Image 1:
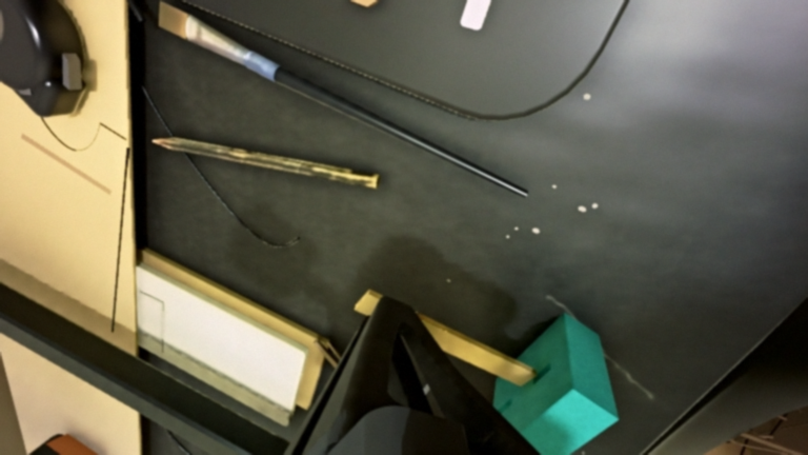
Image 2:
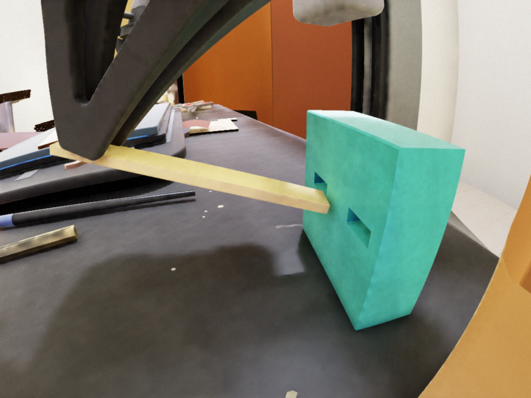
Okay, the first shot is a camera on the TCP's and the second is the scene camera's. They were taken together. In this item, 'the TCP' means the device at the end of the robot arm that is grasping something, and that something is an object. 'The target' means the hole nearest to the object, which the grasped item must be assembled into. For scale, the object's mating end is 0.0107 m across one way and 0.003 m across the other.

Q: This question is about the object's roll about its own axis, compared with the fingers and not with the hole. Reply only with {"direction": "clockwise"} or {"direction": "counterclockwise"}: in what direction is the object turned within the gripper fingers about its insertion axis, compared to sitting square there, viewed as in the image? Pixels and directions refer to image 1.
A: {"direction": "clockwise"}
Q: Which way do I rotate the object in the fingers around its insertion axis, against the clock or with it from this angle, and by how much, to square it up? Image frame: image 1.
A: Against the clock, 5°
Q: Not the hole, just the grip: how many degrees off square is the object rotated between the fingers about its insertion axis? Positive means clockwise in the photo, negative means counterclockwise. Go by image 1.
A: 5°
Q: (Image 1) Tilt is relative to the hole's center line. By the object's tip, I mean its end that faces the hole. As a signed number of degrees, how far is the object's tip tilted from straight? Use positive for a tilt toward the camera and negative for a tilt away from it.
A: -16°
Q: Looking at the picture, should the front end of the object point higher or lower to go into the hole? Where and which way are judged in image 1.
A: lower
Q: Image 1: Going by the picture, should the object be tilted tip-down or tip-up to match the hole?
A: tip-down
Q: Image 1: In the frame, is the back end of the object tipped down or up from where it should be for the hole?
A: down
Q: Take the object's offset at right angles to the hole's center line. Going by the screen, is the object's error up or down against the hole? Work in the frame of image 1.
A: The error is down on the screen.
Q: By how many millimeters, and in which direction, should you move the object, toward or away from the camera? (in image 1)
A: 7 mm toward the camera
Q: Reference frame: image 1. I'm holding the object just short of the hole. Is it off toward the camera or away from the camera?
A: It's off away from the camera.
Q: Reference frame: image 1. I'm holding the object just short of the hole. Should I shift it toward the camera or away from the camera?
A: I should shift it toward the camera.
